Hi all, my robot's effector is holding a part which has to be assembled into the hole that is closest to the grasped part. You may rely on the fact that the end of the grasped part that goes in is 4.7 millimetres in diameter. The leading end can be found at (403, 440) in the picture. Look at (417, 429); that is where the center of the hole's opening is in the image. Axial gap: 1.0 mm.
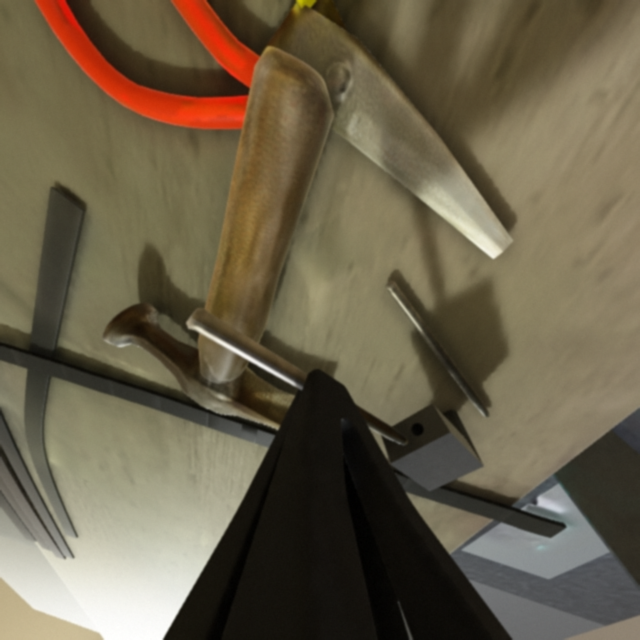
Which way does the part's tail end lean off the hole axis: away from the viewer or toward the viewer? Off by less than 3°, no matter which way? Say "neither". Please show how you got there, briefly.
Leading end at (403, 440)
50 mm back along its center line: (328, 396)
If it were straight, that would be at (328, 379)
The difference has a component of 9.0 px toward the viewer
At about 1.92 px/mm, that's 9.0 / 1.92 = 4.7 mm
Its tail end leans asin(4.7 / 50) = 5° that way, so its leading end points away from the viewer
Answer: Toward

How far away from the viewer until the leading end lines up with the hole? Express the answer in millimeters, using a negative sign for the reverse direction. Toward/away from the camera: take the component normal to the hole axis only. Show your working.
Leading end at (403, 440), hole at (417, 429)
Gap along the axis ≈ 1.0 mm
Pushed straight in, it lands at (405, 441)
Its miss has a component of 2.6 px away from the viewer
Scale that way ≈ 2.32 px/mm
Offset = 2.6 / 2.32 = 1.1 mm
Answer: -1.1

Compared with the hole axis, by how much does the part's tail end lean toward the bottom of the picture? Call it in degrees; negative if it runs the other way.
4

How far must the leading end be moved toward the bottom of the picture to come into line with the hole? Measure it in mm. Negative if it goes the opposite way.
-7.4

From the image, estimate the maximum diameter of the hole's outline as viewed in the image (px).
13

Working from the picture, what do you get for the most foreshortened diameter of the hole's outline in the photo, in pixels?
12

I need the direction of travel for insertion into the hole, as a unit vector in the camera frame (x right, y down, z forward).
[0.66, 0.63, 0.41]
